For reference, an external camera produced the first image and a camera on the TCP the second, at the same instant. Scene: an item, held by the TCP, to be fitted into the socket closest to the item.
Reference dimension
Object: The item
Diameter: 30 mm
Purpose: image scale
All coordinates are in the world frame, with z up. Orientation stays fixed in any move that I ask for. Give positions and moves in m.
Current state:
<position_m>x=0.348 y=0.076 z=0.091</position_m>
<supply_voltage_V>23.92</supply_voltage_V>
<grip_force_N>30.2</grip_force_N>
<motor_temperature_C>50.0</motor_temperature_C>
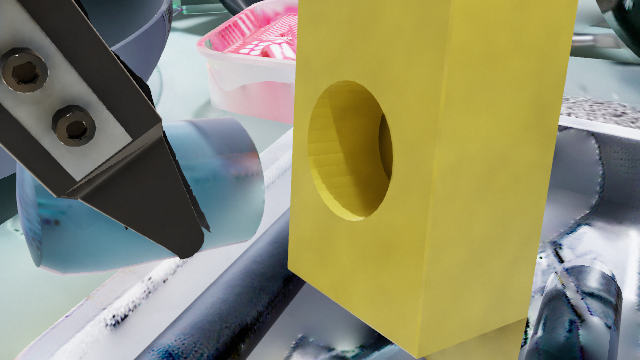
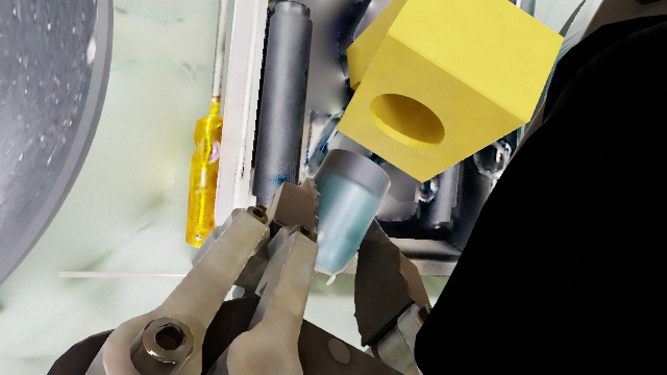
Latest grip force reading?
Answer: 30.2 N
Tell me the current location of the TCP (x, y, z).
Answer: x=0.348 y=0.076 z=0.091
